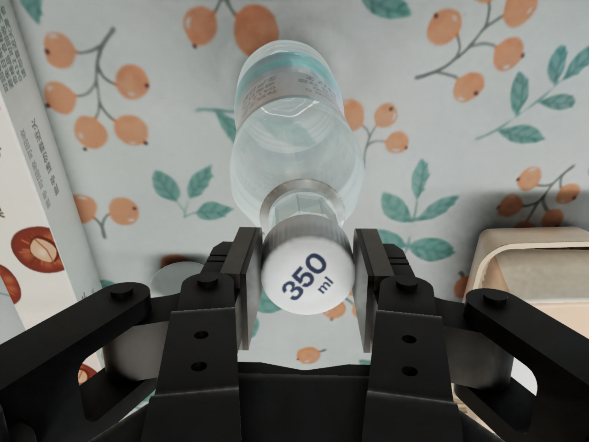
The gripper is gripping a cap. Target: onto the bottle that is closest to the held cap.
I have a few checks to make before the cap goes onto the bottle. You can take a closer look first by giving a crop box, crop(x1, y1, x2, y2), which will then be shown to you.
crop(240, 170, 380, 310)
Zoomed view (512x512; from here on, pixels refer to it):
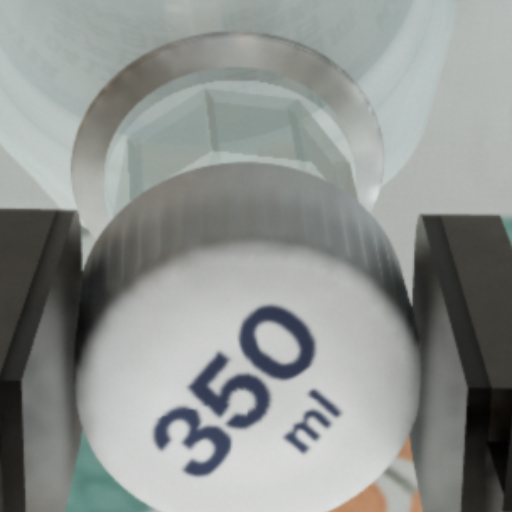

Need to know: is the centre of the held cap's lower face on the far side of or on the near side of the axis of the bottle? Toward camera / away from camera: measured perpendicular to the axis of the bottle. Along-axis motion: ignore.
near side

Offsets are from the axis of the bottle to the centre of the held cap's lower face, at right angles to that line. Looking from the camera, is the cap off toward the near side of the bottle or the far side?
Near side

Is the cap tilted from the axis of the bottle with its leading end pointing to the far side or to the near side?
far side

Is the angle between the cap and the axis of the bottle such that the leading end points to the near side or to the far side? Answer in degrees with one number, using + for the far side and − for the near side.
7

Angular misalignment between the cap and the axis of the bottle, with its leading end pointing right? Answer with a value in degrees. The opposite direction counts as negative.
1
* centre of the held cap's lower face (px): (241, 306)
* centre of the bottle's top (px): (238, 254)
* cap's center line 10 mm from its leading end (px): (247, 367)
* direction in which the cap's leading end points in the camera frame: [-0.03, -0.46, 0.89]

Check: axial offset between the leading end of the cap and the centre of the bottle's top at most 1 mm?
no
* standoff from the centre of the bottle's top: 11.5 mm
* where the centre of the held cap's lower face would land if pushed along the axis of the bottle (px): (232, 232)
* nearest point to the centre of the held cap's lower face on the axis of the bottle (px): (248, 328)
